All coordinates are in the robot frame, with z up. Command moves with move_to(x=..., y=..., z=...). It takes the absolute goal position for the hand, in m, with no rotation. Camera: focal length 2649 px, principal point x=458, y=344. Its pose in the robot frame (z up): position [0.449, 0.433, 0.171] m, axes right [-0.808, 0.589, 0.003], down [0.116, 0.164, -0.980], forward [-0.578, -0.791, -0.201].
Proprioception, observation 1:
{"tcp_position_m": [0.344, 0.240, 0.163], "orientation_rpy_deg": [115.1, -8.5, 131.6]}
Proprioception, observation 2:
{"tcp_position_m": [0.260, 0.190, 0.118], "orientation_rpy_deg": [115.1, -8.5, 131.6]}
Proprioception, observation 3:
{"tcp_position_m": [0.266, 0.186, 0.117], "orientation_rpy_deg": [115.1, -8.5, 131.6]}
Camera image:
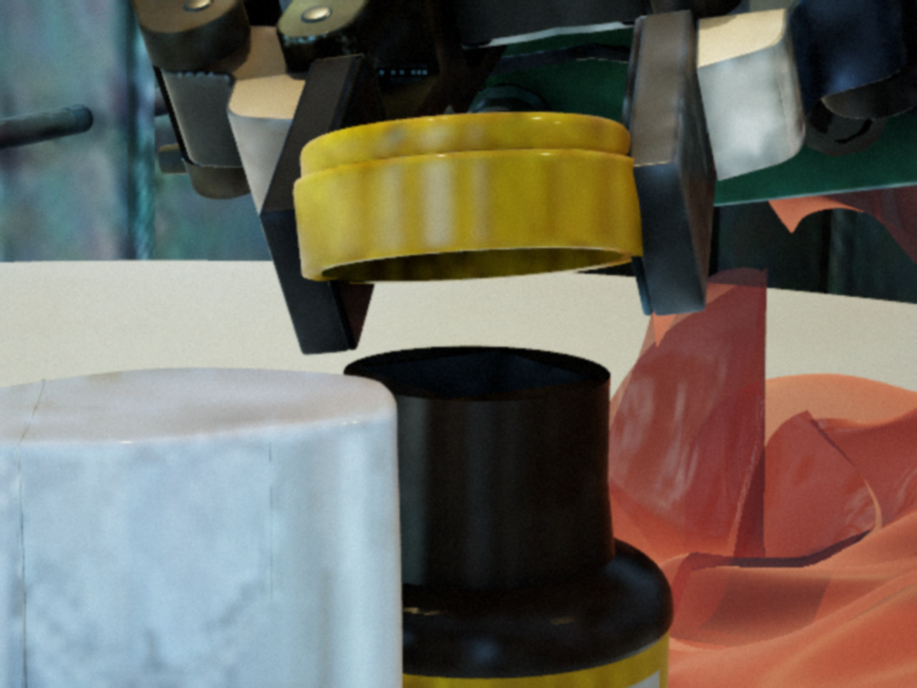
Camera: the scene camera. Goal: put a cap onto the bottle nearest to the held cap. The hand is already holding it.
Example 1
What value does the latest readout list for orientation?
[115.1, -8.5, 131.6]

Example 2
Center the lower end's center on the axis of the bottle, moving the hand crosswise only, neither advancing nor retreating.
move_to(x=0.266, y=0.186, z=0.117)

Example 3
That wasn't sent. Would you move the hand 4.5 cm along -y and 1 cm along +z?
move_to(x=0.266, y=0.141, z=0.127)
